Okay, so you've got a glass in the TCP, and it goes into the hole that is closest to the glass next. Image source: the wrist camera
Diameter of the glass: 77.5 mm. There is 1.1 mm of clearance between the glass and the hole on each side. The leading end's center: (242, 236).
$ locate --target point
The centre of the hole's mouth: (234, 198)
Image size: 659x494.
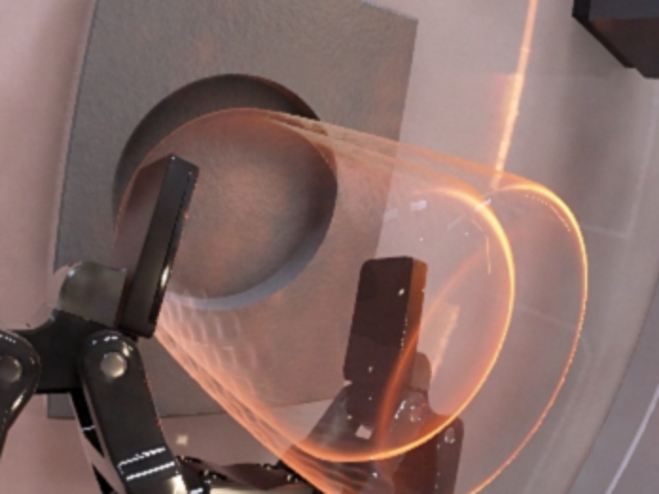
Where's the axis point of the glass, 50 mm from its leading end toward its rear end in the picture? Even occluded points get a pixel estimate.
(338, 292)

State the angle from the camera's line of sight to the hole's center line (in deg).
27 degrees

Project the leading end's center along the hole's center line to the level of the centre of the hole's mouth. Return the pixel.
(225, 224)

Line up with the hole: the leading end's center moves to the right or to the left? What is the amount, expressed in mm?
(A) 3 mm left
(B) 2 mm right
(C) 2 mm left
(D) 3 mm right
D

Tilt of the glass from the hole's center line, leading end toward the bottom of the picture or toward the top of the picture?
down

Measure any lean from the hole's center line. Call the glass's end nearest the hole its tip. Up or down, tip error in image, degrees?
Down 2°

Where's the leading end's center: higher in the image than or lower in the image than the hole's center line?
lower

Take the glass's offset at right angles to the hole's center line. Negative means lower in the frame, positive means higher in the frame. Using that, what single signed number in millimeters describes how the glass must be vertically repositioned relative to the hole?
+9 mm
